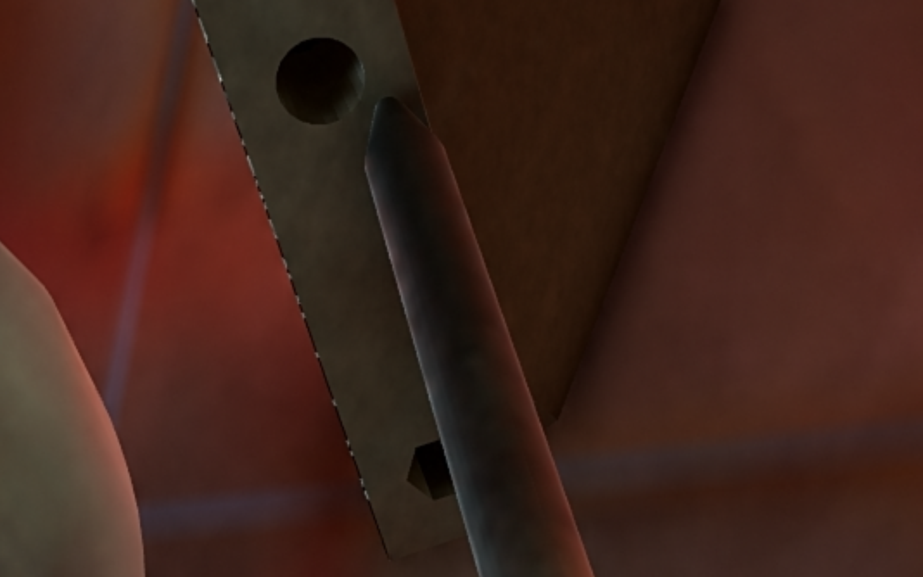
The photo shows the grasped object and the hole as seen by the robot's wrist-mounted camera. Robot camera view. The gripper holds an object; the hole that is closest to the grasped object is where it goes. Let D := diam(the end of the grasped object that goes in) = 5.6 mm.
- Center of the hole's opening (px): (320, 81)
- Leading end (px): (389, 109)
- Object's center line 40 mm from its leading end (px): (483, 438)
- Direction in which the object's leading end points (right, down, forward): [-0.21, -0.66, 0.73]
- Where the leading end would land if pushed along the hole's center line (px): (386, 104)
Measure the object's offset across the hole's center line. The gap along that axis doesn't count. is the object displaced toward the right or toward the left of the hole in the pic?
toward the right
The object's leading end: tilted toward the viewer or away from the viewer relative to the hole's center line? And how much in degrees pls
Toward, 4.0°
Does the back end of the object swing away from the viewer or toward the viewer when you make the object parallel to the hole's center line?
Toward
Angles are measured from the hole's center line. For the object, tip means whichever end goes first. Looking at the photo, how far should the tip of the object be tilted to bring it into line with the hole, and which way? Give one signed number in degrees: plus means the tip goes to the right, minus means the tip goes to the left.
-4.8°
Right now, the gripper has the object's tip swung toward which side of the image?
Right
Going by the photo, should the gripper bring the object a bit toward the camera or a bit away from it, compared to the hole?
A bit toward the camera, 3.5 mm.
